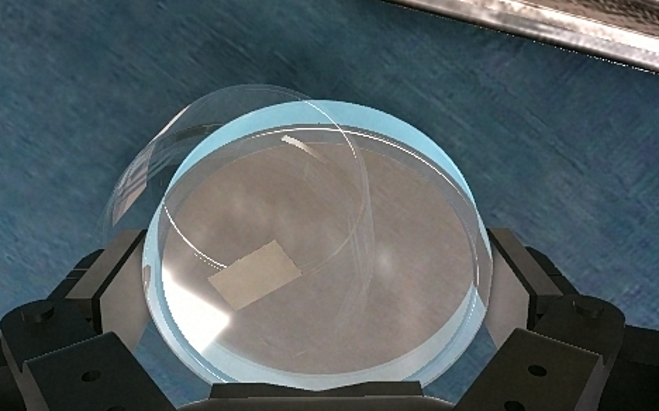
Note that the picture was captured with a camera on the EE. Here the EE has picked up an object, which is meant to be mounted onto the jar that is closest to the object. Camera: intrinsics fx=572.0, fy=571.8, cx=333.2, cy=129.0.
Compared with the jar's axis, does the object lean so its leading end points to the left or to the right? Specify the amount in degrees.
left, 2°
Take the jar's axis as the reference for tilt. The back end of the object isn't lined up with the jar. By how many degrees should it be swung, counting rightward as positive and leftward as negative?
-2°
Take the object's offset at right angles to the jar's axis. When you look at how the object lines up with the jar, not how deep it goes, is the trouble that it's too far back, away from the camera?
No
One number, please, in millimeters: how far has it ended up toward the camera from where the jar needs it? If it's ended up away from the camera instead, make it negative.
+19.2 mm
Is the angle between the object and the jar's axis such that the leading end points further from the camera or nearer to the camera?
nearer
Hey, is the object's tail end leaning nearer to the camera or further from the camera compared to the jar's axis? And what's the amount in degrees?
further, 4°
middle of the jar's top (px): (228,278)
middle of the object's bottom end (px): (319,251)
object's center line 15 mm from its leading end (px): (317,288)
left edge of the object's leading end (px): (158,220)
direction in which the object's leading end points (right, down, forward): [0.00, -0.38, 0.93]
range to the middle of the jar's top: 17.0 cm
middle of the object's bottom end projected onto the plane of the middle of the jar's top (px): (320,235)
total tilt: 5°
